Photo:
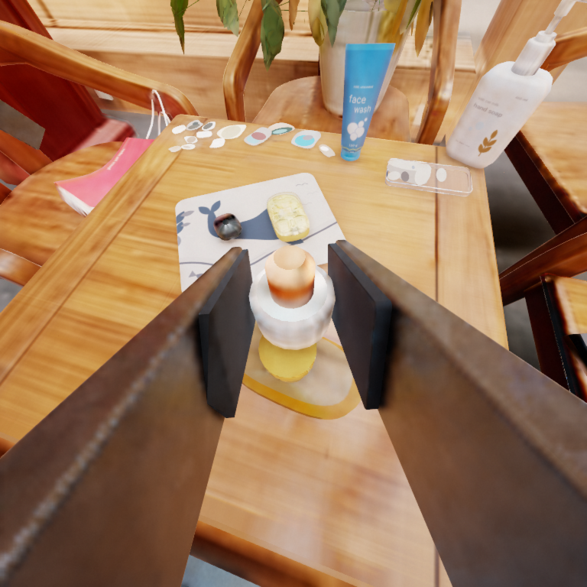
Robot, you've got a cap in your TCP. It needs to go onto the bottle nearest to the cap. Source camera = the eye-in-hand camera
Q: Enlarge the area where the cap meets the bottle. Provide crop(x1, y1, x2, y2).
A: crop(130, 210, 340, 420)
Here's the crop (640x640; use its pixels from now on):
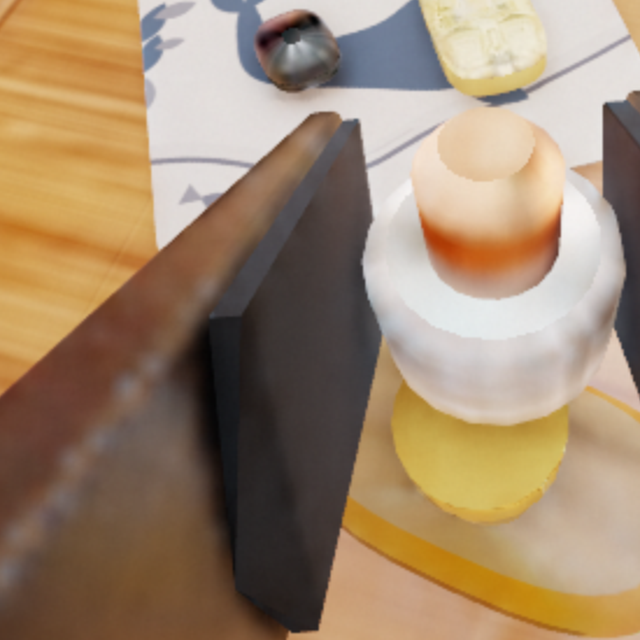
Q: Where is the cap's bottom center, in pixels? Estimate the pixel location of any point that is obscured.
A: (498, 316)
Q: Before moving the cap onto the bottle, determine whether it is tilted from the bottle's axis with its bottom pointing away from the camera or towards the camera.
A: Towards
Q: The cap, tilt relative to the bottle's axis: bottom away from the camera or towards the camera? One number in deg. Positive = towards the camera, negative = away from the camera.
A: 5
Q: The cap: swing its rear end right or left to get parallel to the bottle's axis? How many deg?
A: Left, 1°
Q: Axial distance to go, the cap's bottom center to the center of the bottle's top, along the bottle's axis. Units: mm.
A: Can't tell exactly from nearly end-on: probably 0 to 11 mm. A look from the side would settle it.
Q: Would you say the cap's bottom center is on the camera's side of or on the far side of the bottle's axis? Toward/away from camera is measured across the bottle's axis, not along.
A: Far side
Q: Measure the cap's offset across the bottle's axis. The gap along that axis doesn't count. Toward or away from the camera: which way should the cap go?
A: Toward the camera
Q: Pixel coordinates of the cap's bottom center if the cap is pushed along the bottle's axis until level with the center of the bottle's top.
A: (500, 335)
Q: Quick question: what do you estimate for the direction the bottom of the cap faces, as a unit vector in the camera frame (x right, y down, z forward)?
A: [0.04, 0.53, 0.85]
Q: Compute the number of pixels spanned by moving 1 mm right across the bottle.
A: 7.1
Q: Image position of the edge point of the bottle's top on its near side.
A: (494, 509)
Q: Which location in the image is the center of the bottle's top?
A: (480, 416)
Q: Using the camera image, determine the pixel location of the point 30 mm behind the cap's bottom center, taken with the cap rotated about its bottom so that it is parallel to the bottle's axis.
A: (487, 206)
